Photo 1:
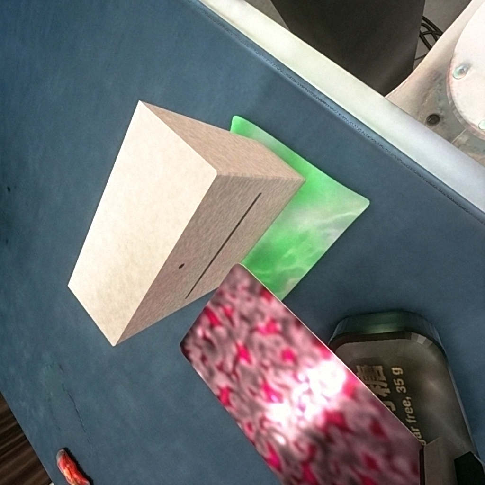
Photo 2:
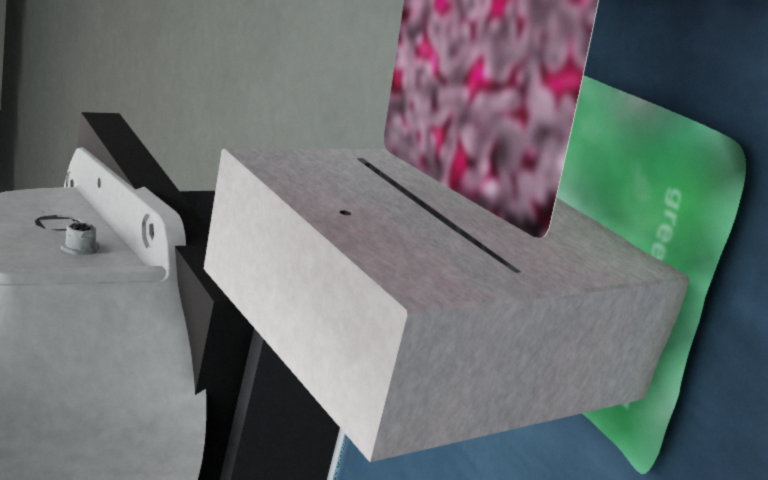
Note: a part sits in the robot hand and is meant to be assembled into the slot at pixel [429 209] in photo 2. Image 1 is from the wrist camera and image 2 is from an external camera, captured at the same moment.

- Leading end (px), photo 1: (204, 308)
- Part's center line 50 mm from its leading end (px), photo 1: (292, 411)
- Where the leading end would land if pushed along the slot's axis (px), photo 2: (440, 245)
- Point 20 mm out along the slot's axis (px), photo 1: (250, 285)
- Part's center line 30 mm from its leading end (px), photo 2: (477, 48)
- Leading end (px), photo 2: (454, 190)

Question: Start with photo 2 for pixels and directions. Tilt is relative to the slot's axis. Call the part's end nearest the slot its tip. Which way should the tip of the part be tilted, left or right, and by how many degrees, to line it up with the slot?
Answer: Left, 5 degrees

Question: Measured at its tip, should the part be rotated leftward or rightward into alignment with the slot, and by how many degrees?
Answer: Leftward, 5°

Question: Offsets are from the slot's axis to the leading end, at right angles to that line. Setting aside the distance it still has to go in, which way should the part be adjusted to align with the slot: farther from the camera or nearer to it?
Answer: Farther

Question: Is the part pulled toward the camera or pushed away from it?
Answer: pulled
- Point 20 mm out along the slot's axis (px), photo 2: (449, 129)
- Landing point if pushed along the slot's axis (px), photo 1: (184, 286)

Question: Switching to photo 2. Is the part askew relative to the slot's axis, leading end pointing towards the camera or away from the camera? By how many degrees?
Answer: Away, 1 degree

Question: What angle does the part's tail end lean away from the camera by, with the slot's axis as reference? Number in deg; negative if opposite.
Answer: -1
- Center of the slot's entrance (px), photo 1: (218, 252)

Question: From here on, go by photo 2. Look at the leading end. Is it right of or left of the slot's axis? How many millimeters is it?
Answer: Right, 4.4 mm

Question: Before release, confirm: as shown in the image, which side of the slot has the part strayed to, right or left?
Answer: Right

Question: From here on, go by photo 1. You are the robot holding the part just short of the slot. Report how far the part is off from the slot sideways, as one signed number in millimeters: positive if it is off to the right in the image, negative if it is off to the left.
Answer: -20.3 mm
